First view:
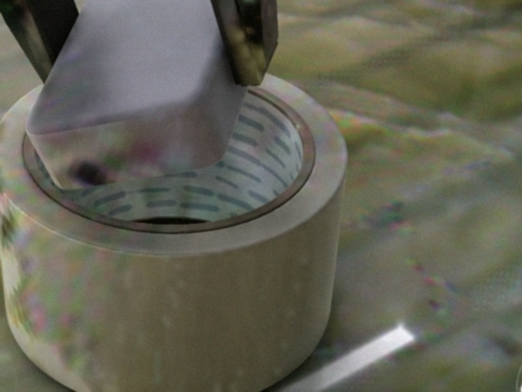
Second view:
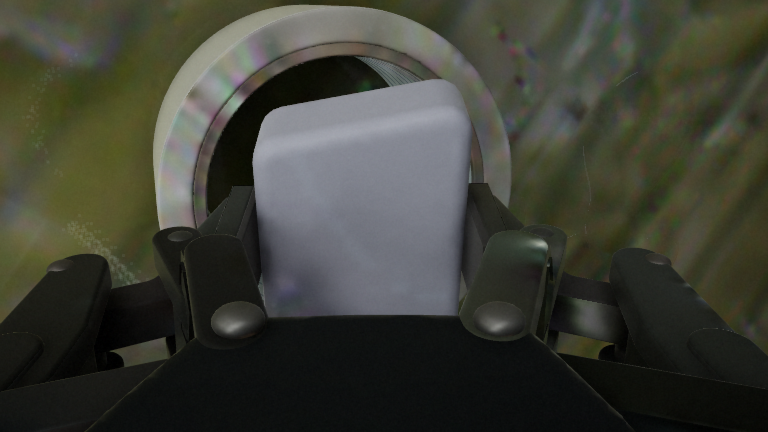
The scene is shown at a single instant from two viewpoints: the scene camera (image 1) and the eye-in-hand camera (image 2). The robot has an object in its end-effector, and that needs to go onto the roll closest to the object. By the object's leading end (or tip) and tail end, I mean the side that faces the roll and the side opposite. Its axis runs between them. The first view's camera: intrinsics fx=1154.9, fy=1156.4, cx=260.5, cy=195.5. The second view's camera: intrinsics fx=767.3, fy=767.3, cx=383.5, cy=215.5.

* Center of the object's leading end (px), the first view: [170, 96]
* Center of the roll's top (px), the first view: [171, 142]
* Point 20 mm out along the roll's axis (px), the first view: [171, 80]
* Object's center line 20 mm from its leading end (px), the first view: [146, 40]
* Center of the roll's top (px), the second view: [347, 194]
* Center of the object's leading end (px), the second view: [362, 211]
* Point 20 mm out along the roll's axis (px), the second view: [367, 213]
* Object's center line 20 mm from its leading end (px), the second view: [362, 253]
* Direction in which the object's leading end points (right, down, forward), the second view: [-0.03, -0.49, 0.87]
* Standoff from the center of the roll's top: 15.3 mm
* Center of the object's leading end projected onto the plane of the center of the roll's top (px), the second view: [347, 197]
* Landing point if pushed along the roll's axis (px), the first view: [170, 143]

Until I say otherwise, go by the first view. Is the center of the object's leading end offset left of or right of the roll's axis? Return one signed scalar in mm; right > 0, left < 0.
-0.2

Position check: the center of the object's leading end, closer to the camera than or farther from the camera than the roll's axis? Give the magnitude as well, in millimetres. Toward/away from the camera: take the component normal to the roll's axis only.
Closer, 0.6 mm

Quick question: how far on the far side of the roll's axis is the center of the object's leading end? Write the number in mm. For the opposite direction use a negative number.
-0.6

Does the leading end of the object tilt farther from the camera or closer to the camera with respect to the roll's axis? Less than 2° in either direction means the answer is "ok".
Farther

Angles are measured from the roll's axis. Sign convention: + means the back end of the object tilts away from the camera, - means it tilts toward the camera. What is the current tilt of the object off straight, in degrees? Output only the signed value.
-8

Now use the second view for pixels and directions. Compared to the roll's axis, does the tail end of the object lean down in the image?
Yes

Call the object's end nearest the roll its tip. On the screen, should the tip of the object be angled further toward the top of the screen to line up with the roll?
No
